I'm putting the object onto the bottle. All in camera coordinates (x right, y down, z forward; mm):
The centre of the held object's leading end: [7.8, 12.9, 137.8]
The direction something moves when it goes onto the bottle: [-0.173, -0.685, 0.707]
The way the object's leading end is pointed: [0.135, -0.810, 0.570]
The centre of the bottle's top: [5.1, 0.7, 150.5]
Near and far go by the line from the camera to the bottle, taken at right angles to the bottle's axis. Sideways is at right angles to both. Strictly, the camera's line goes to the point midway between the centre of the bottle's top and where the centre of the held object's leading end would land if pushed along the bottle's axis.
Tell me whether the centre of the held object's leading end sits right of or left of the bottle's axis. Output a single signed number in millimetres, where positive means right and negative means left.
-0.3

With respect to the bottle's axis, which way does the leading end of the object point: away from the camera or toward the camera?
toward

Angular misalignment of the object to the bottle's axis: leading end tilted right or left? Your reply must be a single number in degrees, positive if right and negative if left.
+20

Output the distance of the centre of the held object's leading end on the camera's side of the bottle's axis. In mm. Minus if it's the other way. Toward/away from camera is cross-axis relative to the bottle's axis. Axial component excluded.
+0.1
